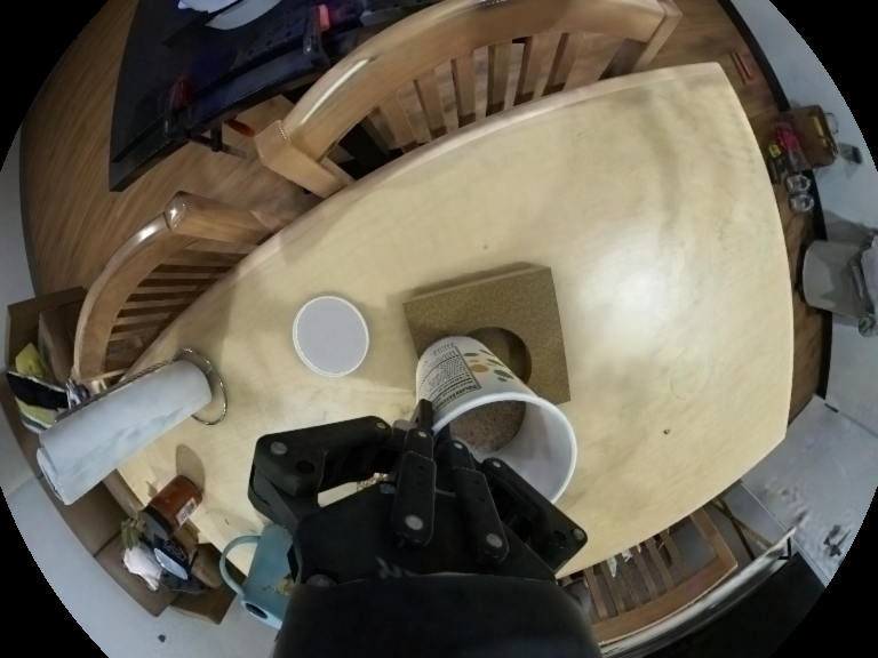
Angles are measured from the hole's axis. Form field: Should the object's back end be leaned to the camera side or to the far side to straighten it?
The back end should be leaned 5° to the far side.

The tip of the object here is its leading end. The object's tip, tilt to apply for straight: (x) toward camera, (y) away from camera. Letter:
x

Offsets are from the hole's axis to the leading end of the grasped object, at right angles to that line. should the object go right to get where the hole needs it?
yes

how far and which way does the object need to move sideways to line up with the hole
34 mm right

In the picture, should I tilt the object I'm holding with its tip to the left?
No
